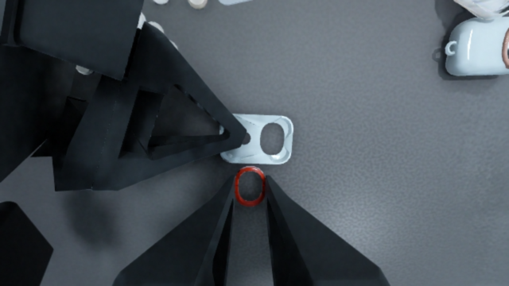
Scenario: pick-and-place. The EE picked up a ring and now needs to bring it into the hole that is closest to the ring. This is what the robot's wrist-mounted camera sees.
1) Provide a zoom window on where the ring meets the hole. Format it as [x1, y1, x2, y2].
[180, 86, 380, 286]
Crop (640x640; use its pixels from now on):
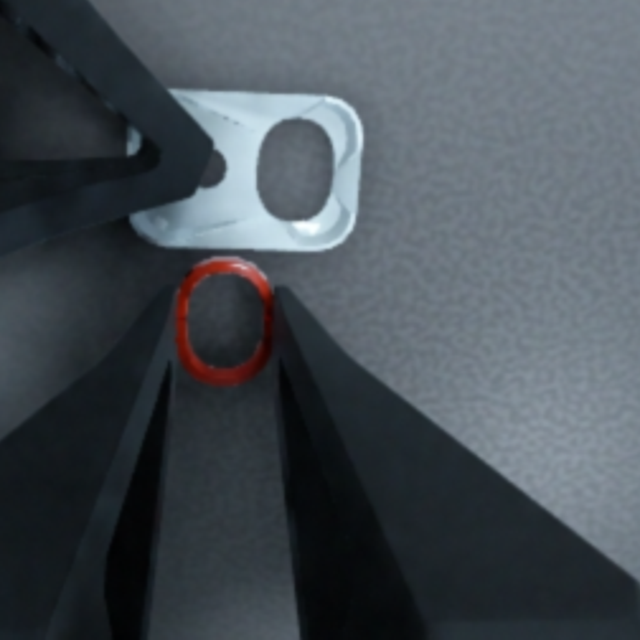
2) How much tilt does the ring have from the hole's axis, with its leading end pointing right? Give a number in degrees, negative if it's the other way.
0
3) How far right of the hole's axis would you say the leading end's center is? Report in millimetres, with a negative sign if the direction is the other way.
-8.4
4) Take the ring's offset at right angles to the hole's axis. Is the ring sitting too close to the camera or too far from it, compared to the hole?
Too far
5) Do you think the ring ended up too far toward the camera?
No
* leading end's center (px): (224, 318)
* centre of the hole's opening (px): (244, 172)
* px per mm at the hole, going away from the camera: 4.3
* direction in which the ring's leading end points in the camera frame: [-0.04, -0.15, 0.99]
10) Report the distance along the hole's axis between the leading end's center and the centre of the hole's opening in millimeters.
Unclear when looking along the axis: roughly 0 to 12 mm. A look from the side would settle it.
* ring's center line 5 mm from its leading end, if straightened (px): (225, 328)
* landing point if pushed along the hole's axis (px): (224, 302)
